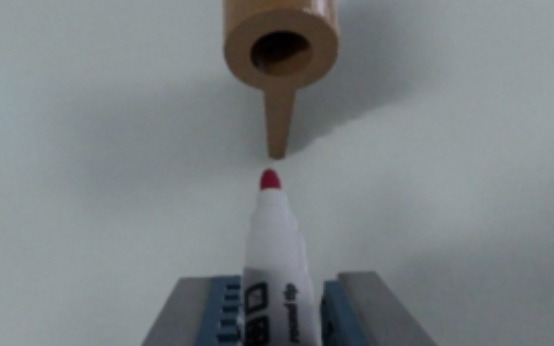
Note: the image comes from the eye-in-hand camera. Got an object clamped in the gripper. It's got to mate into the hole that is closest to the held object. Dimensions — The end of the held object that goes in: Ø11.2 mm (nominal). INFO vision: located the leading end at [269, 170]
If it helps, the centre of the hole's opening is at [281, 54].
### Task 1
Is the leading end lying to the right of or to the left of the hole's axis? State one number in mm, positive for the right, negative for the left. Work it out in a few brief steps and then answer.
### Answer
Leading end at [269, 170], hole at [281, 54]
Gap along the axis ≈ 24.4 mm
Pushed straight in, it lands at [264, 65]
Its miss has a component of 17.1 px to the left
Scale that way ≈ 4.81 px/mm
Offset = 17.1 / 4.81 = 3.6 mm
Answer: -3.6
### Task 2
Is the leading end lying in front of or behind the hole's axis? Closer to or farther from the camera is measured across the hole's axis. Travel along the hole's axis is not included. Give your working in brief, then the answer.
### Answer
Leading end at [269, 170], hole at [281, 54]
Gap along the axis ≈ 24.4 mm
Pushed straight in, it lands at [264, 65]
Its miss has a component of 9.9 px away from the viewer
Scale that way ≈ 3.42 px/mm
Offset = 9.9 / 3.42 = 2.9 mm
Answer: Behind
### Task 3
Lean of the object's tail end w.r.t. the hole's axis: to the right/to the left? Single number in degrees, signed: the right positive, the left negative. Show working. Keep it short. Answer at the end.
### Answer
Leading end at [269, 170]
30 mm back along its center line: [276, 301]
If it were straight, that would be at [275, 318]
The difference has a component of 2.5 px to the right
At about 5.71 px/mm, that's 2.5 / 5.71 = 0.4 mm
Its tail end leans asin(0.4 / 30) = 1° that way, so its leading end points to the left
Answer: 1
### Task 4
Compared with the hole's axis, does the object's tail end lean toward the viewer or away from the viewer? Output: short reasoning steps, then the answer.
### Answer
If it were straight, the object would be seen about 61° from end-on
It's seen about 45° from end-on
Its tail end leans 61 - 45 = 16° toward the viewer, so its leading end points away from the viewer
Answer: Toward
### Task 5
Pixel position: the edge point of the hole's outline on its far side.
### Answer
[282, 76]
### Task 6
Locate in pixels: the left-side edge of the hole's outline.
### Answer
[250, 56]
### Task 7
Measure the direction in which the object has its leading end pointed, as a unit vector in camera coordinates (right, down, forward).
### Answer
[-0.05, -0.86, 0.51]
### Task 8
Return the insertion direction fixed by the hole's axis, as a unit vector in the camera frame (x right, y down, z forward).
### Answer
[-0.04, -0.97, 0.25]
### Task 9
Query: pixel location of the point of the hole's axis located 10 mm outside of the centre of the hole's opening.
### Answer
[283, 97]
